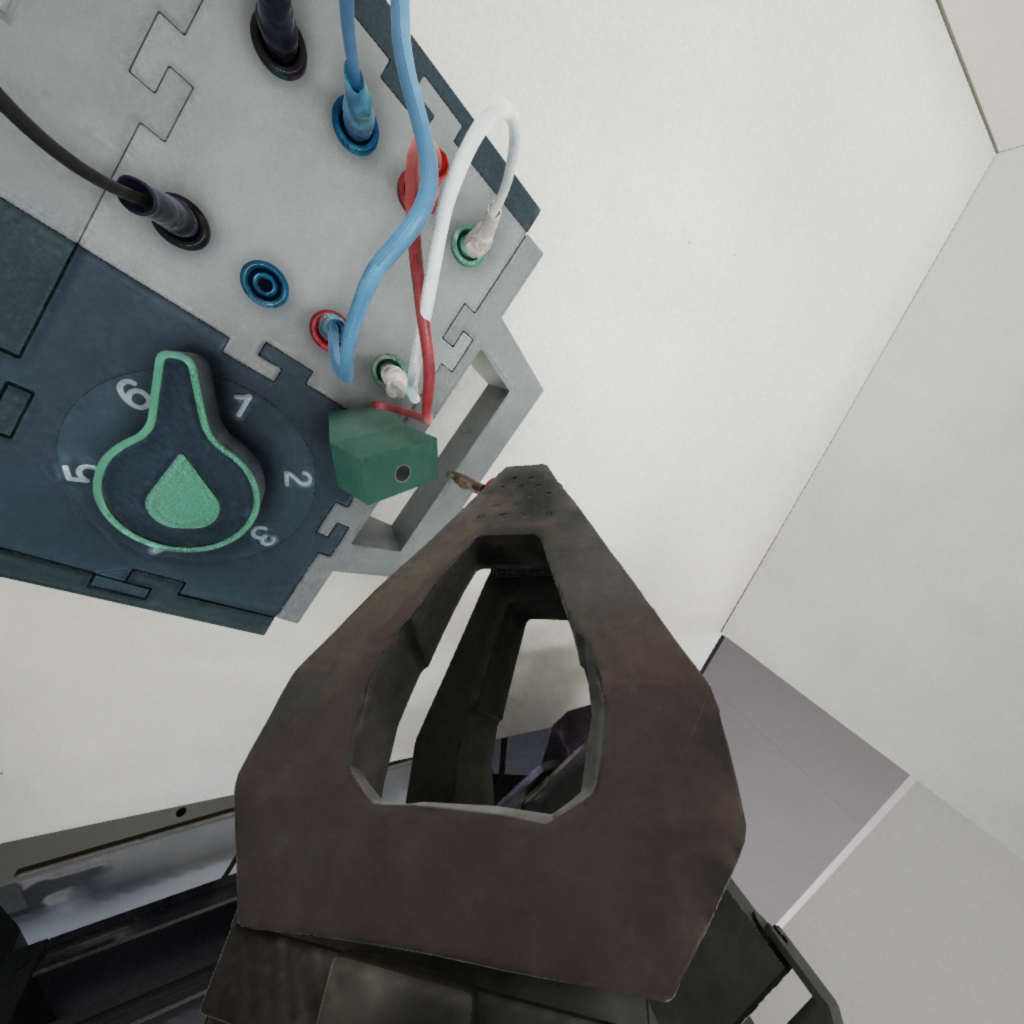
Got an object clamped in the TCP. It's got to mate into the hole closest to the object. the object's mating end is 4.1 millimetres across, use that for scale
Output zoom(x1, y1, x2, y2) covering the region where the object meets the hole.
zoom(380, 410, 500, 530)
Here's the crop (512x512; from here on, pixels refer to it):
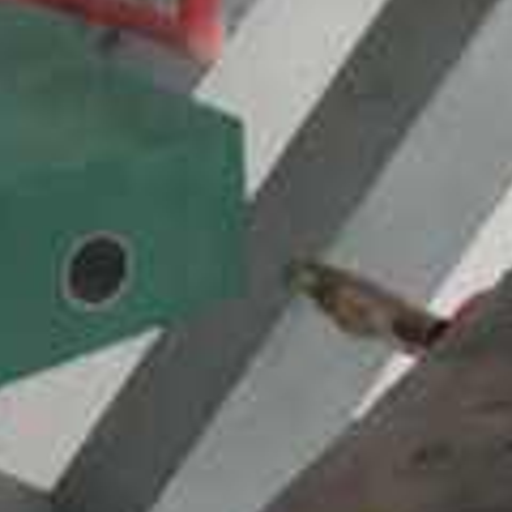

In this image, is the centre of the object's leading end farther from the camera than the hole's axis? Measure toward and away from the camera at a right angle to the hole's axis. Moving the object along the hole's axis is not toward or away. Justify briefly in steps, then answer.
Leading end at (293, 276), hole at (98, 270)
Gap along the axis ≈ 7.3 mm
Pushed straight in, it lands at (227, 245)
Its miss has a component of 104.9 px farther from the camera
Scale that way ≈ 10.66 px/mm
Offset = 104.9 / 10.66 = 9.8 mm
Final answer: Yes

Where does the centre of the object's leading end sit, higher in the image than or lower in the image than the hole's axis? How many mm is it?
Higher, 5.6 mm

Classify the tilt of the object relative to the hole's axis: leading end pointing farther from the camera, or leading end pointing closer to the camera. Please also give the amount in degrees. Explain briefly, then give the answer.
If it were straight, the object would be seen about 47° from end-on
It's seen about 46° from end-on
Its rear end leans 47 - 46 = 1° closer to the camera, so its leading end points farther from the camera
Final answer: Farther, 1°

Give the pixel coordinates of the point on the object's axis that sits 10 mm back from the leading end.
(389, 321)

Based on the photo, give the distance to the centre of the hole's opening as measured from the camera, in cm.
11.5 cm

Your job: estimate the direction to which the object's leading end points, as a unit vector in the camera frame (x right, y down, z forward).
[-0.76, -0.37, 0.54]

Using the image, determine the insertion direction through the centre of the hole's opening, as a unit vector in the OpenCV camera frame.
[-0.76, -0.36, 0.53]

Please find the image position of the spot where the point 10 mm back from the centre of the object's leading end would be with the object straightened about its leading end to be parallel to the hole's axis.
(391, 321)

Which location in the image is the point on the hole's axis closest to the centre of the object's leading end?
(164, 304)
